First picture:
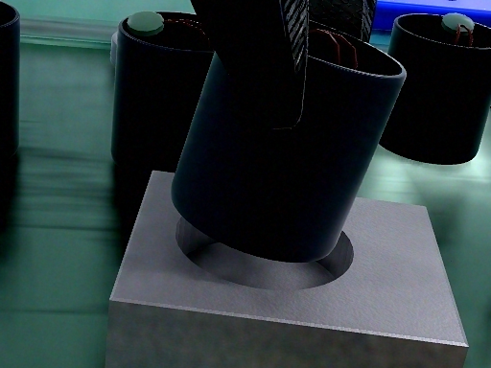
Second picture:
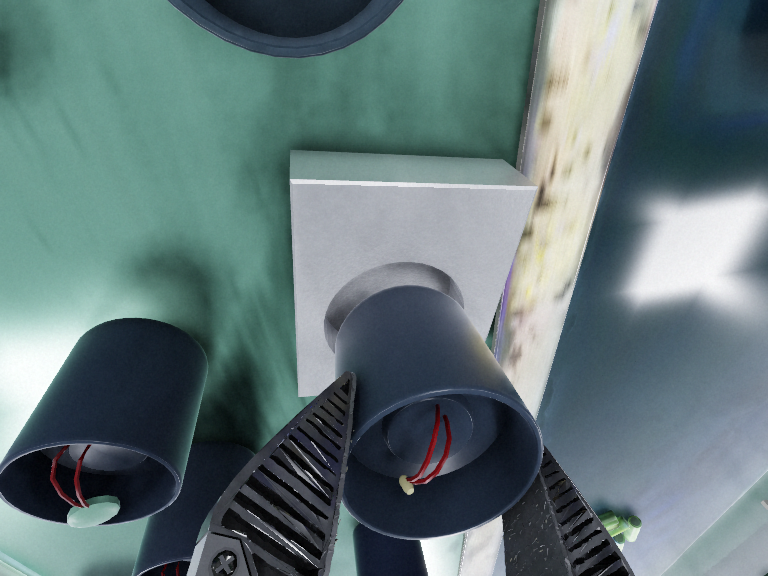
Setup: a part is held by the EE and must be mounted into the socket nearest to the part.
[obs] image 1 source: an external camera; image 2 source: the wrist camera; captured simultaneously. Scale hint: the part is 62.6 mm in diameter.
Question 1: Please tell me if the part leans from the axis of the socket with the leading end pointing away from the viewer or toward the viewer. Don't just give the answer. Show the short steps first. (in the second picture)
If it were straight, the part would be seen about 47° from end-on
It's seen about 35° from end-on
Its tail end leans 47 - 35 = 12° toward the viewer, so its leading end points away from the viewer
Final answer: Away

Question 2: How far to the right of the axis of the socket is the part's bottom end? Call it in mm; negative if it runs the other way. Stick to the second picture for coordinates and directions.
0.5

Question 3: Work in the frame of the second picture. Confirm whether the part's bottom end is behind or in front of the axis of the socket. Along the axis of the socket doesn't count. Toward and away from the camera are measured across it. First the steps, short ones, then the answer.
The second picture: leading end at (404, 345), socket at (395, 322)
The first picture: leading end at (251, 218), socket at (264, 239)
Let g be the gap along the axis, d the offset away from the second picture's camera, and s the offset to the right in the second picture
s ≈ 0.5 mm
In the second picture it looks 11.2 mm out along the axis: 0.68 g + 0.73 d = 11.2
In the first picture it looks 6.7 mm out along the axis: 0.87 g - 0.2 d - 0.46 s = 6.7
Solving: g = 9.5 mm, d = 6.5 mm
Final answer: Behind

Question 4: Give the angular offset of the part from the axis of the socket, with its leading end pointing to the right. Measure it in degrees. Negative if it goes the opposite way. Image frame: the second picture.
1

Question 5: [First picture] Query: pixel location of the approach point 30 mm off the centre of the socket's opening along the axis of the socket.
(276, 166)

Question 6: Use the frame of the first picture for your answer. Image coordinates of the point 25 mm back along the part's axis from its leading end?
(274, 156)

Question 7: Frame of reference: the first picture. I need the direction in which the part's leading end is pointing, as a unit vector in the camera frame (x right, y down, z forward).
[-0.32, 0.88, 0.36]

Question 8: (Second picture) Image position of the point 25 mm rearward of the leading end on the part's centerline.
(414, 380)

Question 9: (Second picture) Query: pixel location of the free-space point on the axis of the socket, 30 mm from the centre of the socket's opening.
(411, 371)

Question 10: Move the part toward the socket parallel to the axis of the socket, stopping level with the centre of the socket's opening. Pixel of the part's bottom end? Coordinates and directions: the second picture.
(399, 331)

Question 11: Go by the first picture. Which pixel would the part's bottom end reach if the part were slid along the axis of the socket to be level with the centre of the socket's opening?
(248, 240)

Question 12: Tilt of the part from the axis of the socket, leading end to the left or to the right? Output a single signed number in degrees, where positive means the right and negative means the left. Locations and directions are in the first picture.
-11

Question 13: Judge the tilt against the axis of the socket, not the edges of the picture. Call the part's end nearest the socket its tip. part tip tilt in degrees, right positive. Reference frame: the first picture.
-11

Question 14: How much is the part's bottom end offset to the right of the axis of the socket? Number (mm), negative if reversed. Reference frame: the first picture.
-5.8
